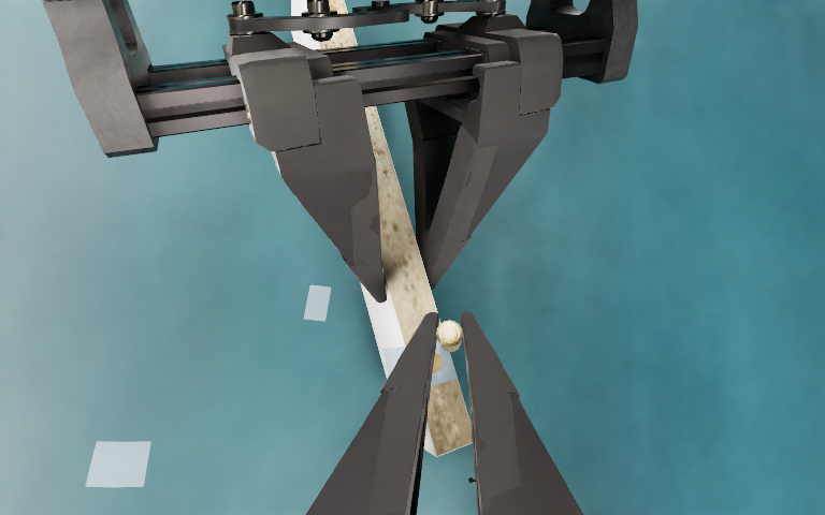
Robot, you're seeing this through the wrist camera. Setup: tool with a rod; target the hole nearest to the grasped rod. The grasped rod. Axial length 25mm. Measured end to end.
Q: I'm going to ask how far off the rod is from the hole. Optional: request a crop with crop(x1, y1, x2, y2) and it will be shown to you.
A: crop(400, 270, 540, 410)
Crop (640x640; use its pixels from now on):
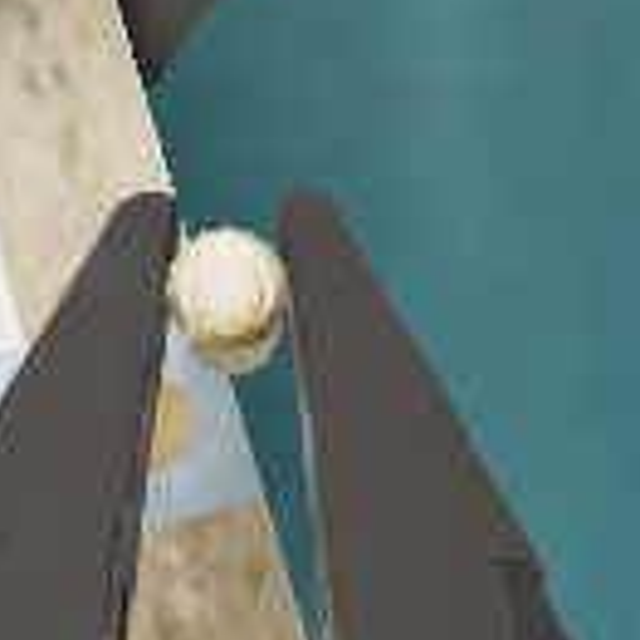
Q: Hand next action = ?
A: Swing the rod's tail end 4.3° down in the image and 18.9° away from the camera, pivoting on its leading end. Move the rod 7 mm down in the image and 3 mm towards the camera. Then slide it straight in.
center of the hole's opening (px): (145, 421)
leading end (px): (230, 323)
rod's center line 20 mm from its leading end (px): (227, 294)
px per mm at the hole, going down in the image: 12.5
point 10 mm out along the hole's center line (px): (181, 418)
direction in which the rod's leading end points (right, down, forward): [0.09, 0.27, 0.96]
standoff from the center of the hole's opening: 15 mm
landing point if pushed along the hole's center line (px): (172, 335)
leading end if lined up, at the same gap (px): (201, 417)
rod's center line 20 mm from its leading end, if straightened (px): (325, 303)
